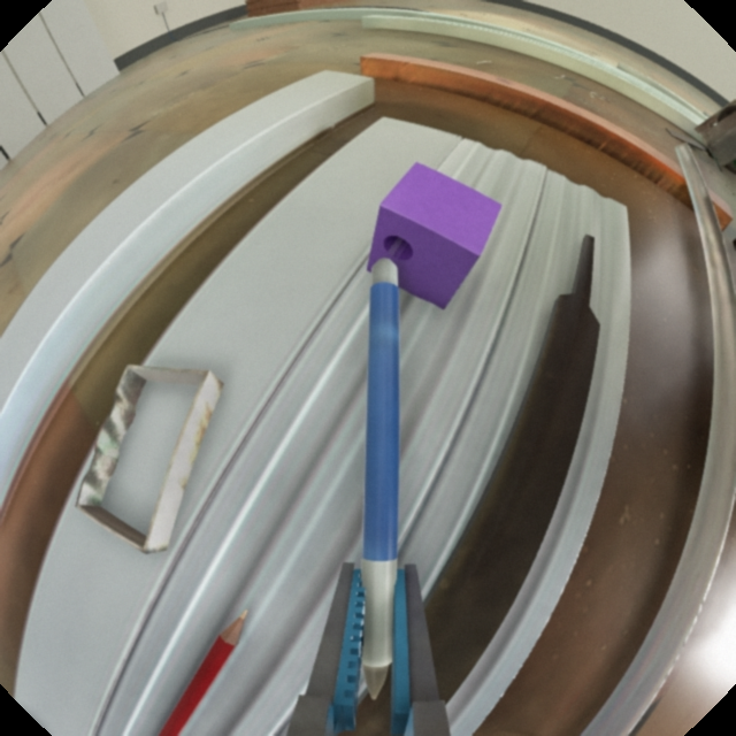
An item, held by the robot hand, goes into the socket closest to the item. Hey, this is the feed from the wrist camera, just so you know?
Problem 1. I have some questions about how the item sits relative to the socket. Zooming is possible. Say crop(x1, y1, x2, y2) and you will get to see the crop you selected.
crop(270, 180, 460, 370)
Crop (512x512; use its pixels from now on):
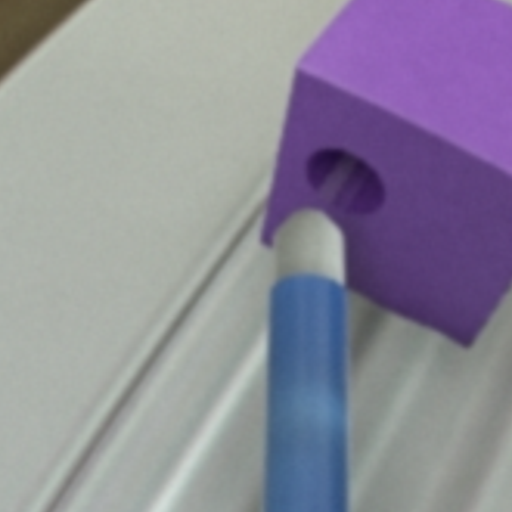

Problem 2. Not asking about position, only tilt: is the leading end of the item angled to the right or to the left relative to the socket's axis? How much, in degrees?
left, 26°

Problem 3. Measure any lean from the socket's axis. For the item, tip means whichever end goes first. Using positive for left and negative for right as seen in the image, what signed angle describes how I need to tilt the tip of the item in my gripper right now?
-26°

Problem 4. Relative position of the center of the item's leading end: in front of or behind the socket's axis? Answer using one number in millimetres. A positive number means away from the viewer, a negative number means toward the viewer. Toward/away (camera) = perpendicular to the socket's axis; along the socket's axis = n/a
-4.1

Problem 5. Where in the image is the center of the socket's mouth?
(344, 182)

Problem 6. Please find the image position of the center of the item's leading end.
(308, 220)

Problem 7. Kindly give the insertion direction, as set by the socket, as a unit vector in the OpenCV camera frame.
[0.47, -0.82, 0.33]

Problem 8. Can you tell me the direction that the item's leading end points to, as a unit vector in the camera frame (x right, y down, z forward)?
[0.03, -0.95, 0.33]

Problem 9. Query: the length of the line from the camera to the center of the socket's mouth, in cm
13.3 cm

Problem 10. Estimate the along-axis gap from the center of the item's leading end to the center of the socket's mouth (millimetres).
12.5 mm

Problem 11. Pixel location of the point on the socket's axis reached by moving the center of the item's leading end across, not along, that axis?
(306, 240)

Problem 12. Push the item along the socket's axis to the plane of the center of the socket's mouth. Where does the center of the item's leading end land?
(347, 162)

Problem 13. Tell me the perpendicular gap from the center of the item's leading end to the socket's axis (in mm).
4.3 mm
